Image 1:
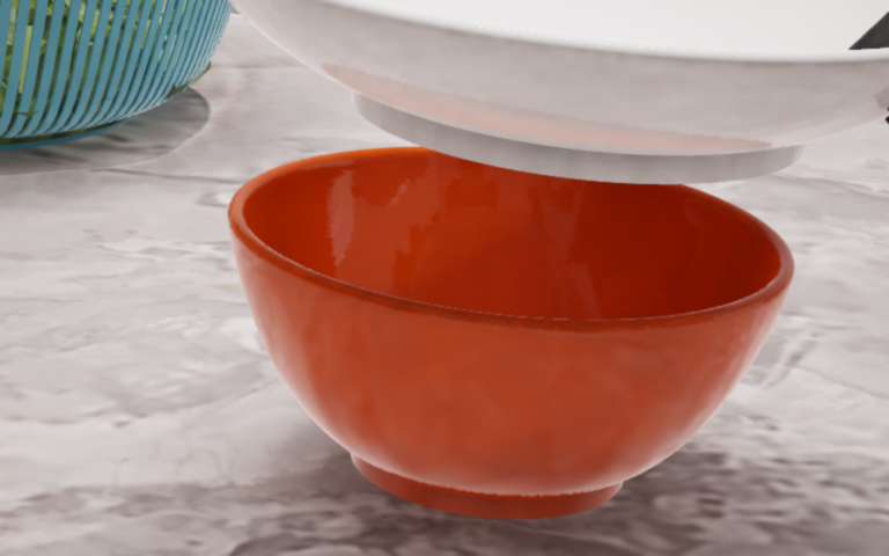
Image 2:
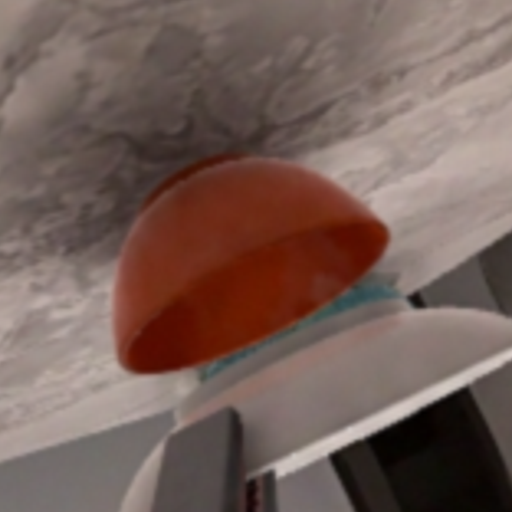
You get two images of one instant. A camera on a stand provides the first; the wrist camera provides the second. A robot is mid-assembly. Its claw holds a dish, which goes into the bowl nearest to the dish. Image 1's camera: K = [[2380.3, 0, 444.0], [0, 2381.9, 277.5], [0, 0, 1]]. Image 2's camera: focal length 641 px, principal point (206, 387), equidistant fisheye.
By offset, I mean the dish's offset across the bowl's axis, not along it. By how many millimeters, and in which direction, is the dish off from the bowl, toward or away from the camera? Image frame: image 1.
18.9 mm toward the camera
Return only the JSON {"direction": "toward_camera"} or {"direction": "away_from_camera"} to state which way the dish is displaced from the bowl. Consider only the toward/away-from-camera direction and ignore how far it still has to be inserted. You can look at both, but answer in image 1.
{"direction": "toward_camera"}
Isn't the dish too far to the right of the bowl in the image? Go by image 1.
Yes
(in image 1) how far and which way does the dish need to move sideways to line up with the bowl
10.6 mm left
